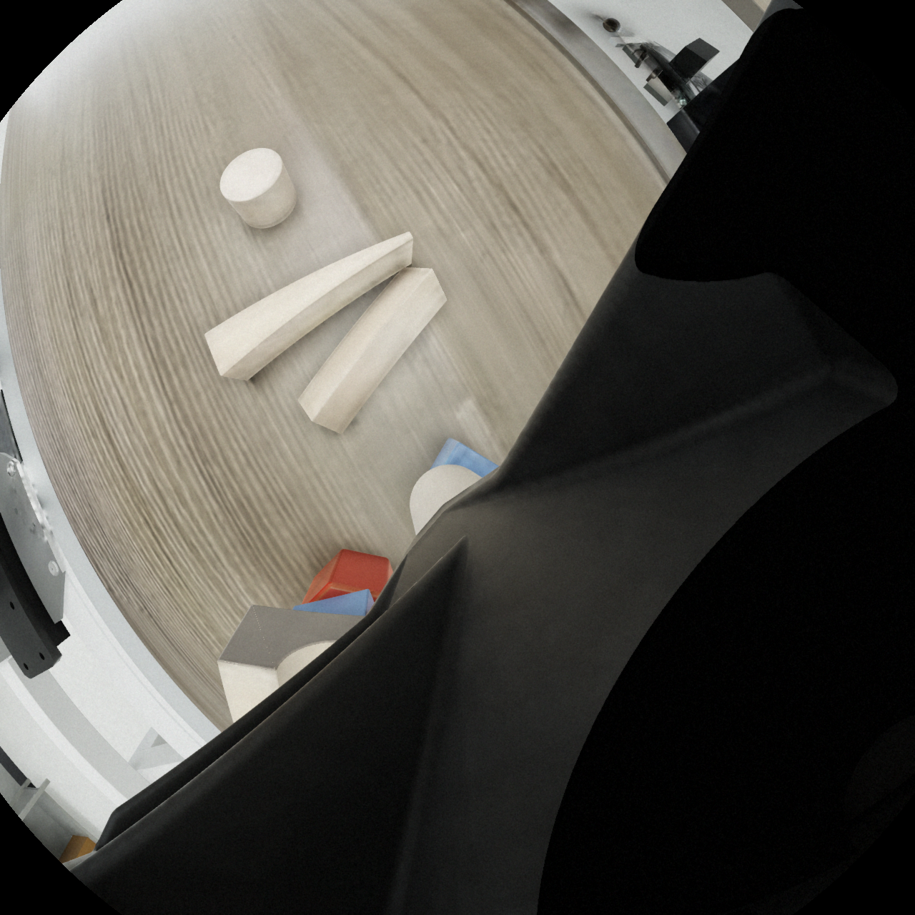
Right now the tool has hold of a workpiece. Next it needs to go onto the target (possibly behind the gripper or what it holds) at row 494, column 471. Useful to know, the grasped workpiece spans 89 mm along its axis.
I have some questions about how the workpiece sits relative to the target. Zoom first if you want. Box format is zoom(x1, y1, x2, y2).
zoom(290, 360, 540, 610)
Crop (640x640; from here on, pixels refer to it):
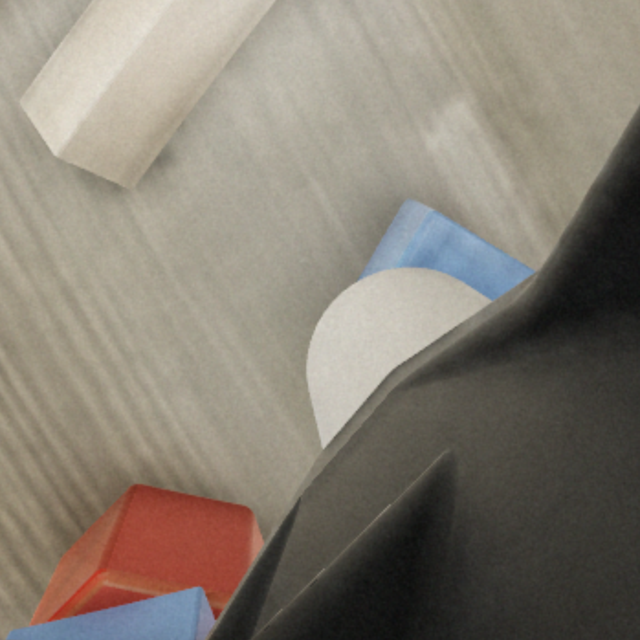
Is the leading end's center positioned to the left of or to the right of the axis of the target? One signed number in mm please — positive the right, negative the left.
-8.8
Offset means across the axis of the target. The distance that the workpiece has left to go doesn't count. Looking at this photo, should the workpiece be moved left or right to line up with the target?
It should be moved right.
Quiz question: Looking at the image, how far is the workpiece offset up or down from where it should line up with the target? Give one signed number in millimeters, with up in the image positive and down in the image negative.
-2.8 mm
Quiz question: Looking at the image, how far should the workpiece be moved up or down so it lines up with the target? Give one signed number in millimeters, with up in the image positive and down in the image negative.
+2.8 mm
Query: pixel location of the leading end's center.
(408, 367)
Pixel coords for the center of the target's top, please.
(466, 343)
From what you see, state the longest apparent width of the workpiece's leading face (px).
202 px
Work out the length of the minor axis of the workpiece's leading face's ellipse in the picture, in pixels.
194 px
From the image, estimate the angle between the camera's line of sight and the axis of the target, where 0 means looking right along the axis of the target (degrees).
16 deg
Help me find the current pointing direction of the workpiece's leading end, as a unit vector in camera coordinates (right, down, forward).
[-0.17, -0.10, 0.98]
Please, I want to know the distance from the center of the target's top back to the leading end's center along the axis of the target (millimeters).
2.1 mm
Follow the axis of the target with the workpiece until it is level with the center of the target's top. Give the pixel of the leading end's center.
(406, 364)
